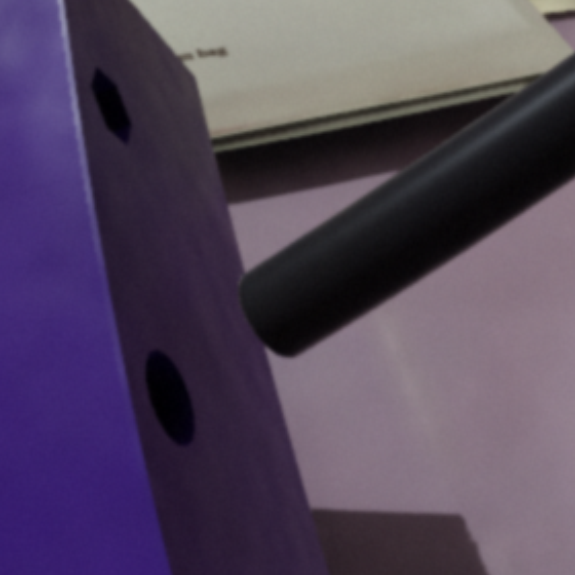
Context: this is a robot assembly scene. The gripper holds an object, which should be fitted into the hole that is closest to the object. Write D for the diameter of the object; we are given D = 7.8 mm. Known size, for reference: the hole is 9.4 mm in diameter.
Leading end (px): (261, 320)
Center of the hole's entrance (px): (170, 397)
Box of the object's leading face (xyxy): [231, 279, 290, 362]
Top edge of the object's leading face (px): (236, 278)
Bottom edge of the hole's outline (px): (188, 446)
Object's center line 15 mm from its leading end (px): (417, 221)
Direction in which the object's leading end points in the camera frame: [-0.81, 0.56, 0.16]
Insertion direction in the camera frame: [-0.92, 0.37, 0.12]
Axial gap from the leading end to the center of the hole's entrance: 13 mm
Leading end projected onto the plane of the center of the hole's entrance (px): (124, 367)

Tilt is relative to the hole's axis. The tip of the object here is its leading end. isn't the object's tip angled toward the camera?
no

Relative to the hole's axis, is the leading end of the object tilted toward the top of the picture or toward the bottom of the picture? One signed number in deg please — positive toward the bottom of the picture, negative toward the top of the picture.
11

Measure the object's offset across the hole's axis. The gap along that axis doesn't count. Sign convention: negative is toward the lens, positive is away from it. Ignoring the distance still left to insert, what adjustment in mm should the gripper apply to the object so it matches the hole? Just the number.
8

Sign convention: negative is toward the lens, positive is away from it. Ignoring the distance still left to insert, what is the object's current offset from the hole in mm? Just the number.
-8
